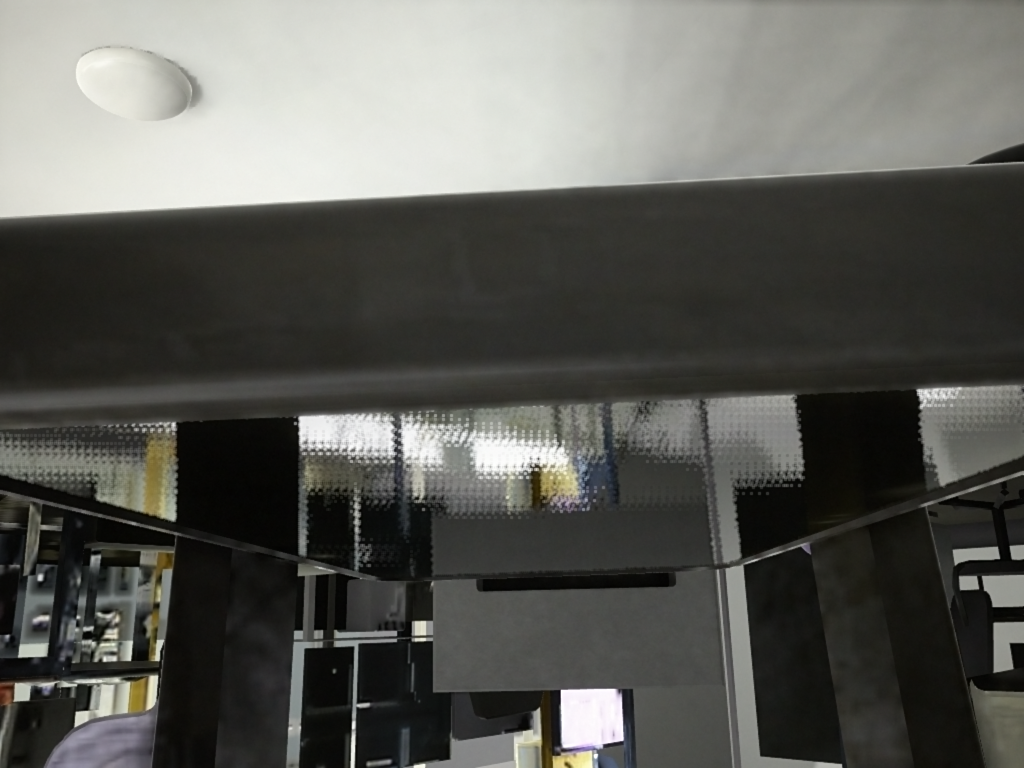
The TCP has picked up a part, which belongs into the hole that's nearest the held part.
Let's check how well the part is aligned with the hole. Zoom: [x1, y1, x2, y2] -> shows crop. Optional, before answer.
[380, 200, 910, 730]
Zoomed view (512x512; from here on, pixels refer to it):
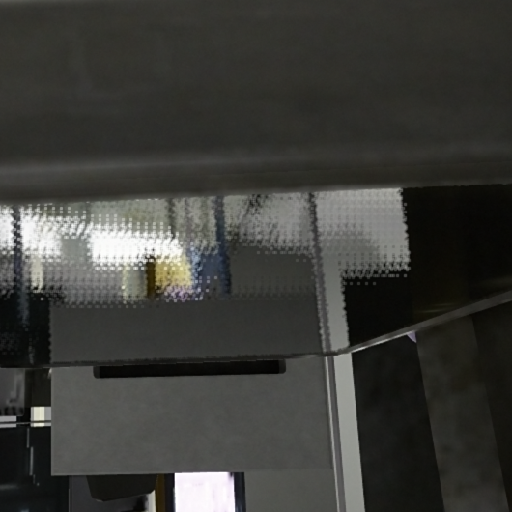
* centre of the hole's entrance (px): [188, 359]
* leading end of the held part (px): [165, 339]
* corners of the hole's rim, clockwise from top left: [92, 344], [284, 339], [286, 373], [93, 378]
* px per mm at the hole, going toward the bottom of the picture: 2.8
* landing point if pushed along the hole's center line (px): [174, 371]
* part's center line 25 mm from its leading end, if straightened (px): [161, 327]
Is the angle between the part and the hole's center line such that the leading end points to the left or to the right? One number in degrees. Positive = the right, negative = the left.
-1
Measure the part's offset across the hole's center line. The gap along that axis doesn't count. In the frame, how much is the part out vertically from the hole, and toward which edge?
4.2 mm, toward the bottom edge
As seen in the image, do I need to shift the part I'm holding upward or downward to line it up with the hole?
upward
